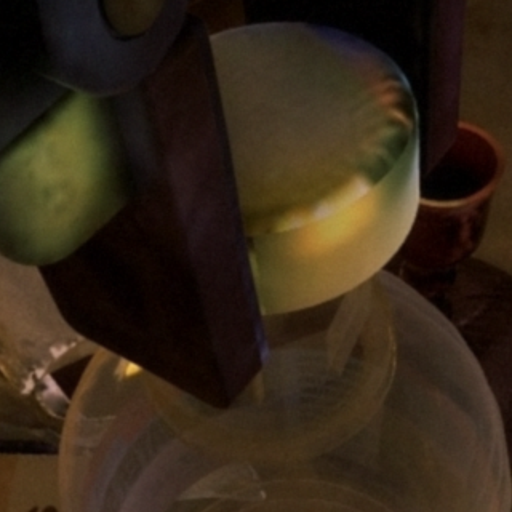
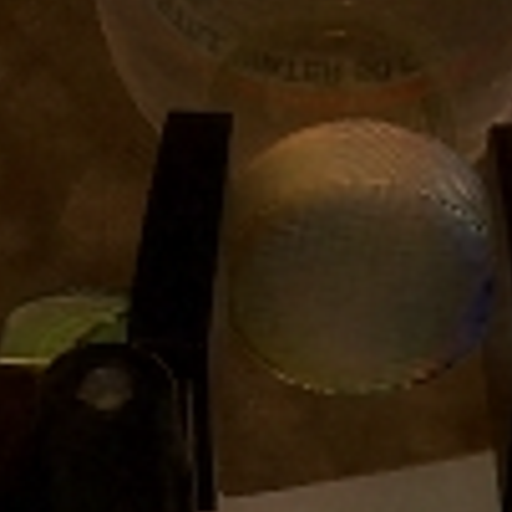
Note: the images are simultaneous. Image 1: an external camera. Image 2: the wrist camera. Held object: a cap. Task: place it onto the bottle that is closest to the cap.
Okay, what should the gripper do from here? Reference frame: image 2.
Swing the cap's back end 4° farther from the camera, pivoting on its leading end. Shift the cap 3.1 mm left. Then slide it straight on.
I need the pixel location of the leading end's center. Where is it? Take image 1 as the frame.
(268, 202)
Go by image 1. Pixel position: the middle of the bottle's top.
(256, 274)
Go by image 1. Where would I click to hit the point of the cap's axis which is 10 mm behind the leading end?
(255, 121)
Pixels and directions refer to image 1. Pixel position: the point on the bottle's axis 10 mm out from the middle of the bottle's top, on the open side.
(248, 206)
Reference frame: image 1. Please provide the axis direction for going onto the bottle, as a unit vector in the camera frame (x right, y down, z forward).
[0.13, 0.49, 0.86]
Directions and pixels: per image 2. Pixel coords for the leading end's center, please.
(358, 233)
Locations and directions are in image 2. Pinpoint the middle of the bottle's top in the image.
(328, 186)
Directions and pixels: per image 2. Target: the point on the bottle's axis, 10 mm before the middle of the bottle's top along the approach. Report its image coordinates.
(328, 248)
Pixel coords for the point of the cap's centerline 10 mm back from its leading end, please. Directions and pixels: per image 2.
(360, 295)
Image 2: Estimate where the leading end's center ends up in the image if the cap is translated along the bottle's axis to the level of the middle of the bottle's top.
(357, 186)
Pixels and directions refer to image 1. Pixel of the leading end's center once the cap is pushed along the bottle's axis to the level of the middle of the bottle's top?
(273, 254)
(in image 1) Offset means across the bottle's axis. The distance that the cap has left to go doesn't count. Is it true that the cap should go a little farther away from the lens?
No
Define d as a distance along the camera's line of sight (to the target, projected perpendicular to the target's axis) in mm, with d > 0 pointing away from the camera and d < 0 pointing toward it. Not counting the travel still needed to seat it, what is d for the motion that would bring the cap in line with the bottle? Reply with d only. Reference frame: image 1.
-2.4
